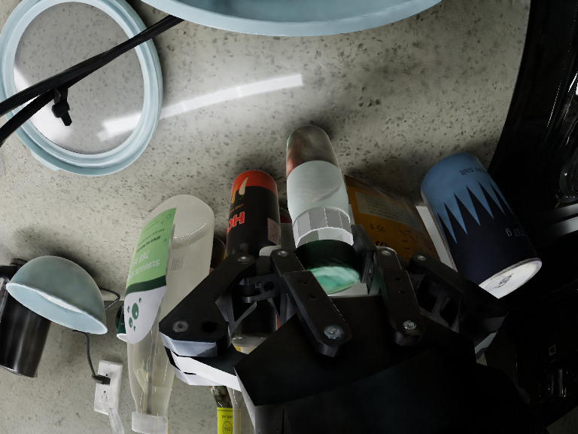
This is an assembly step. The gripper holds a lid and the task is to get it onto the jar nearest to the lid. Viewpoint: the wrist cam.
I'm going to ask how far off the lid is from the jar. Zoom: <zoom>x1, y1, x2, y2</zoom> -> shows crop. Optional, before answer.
<zoom>280, 200, 410, 330</zoom>
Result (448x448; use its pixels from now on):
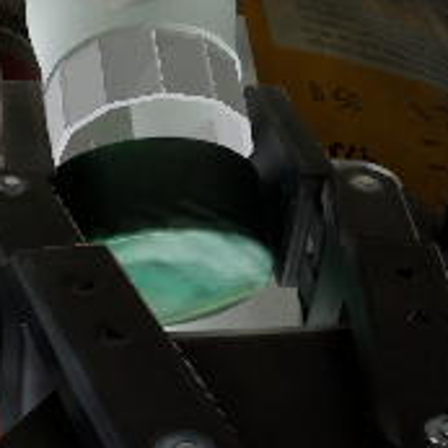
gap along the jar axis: 4.9 mm

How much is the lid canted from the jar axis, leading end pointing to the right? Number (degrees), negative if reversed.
1

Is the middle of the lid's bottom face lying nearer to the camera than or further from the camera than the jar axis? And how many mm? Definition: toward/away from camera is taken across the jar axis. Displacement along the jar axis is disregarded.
further, 6.4 mm
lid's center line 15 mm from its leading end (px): (155, 274)
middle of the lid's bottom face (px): (147, 198)
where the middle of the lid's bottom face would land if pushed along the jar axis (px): (144, 176)
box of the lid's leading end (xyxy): [32, 133, 260, 251]
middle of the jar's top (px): (153, 155)
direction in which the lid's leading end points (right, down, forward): [-0.03, -0.78, 0.62]
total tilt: 2 degrees
